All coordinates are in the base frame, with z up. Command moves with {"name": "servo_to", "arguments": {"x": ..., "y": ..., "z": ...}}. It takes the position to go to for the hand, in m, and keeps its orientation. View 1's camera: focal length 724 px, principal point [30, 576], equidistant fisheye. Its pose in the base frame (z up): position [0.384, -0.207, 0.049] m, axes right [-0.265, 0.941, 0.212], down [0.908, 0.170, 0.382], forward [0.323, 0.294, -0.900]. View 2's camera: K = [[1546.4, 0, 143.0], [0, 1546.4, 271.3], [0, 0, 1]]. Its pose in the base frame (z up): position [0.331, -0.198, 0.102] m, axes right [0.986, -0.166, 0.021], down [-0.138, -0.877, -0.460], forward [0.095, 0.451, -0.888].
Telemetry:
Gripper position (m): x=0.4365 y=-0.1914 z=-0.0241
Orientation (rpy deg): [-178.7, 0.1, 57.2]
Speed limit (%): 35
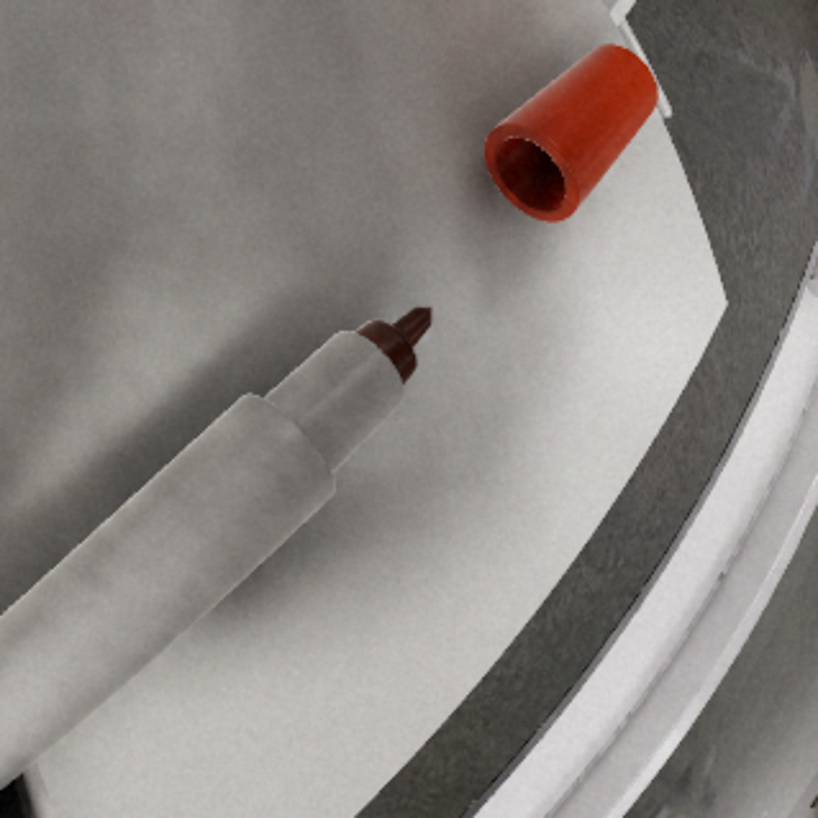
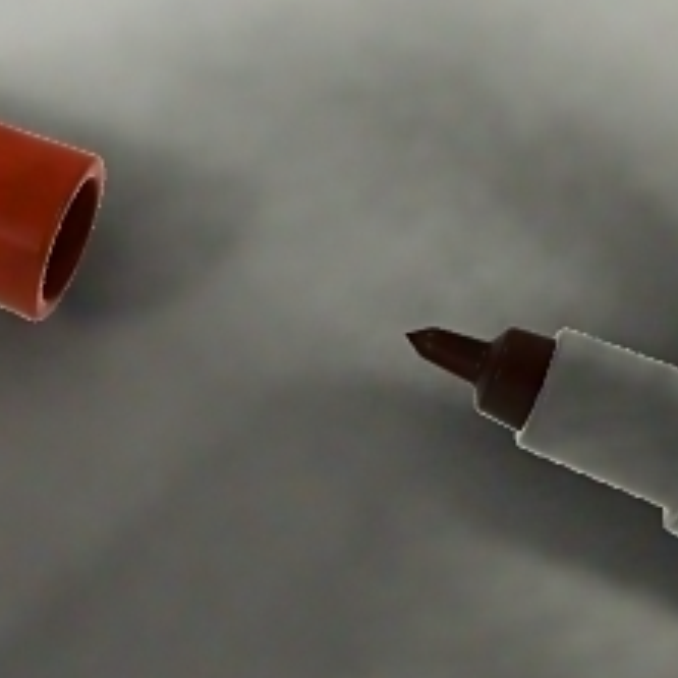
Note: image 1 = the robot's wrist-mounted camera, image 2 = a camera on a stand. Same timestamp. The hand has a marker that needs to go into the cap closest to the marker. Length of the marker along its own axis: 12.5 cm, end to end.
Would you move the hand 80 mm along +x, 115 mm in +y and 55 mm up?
{"name": "servo_to", "arguments": {"x": 0.5165, "y": -0.0764, "z": 0.0309}}

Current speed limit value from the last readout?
35%
